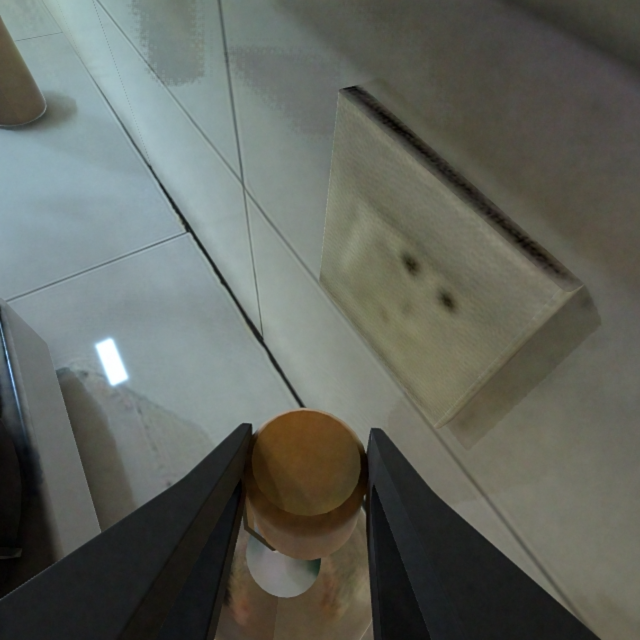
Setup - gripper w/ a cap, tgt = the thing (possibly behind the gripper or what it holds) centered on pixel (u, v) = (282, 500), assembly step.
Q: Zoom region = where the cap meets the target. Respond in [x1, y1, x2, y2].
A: [210, 400, 410, 600]
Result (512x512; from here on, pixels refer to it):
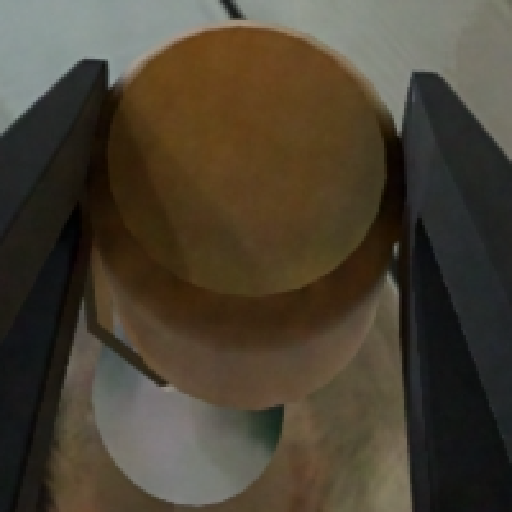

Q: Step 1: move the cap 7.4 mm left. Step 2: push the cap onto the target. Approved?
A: No. Tilt the cap's tail end 13° down in the image, pivoting on its bottom. Then make that move, and push it straight on.

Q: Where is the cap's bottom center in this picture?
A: [245, 253]

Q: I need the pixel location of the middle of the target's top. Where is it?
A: [186, 257]

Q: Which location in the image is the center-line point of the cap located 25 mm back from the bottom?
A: [260, 165]

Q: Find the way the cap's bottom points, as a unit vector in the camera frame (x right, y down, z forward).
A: [-0.09, 0.70, 0.71]

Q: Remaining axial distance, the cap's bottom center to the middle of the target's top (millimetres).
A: Can't tell exactly when looking along the axis: about 2 to 17 mm. A look from the side would help.

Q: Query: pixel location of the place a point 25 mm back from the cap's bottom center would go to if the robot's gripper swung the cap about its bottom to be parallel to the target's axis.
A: [253, 220]

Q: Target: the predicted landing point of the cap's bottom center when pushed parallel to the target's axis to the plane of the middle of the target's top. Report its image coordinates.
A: [244, 258]
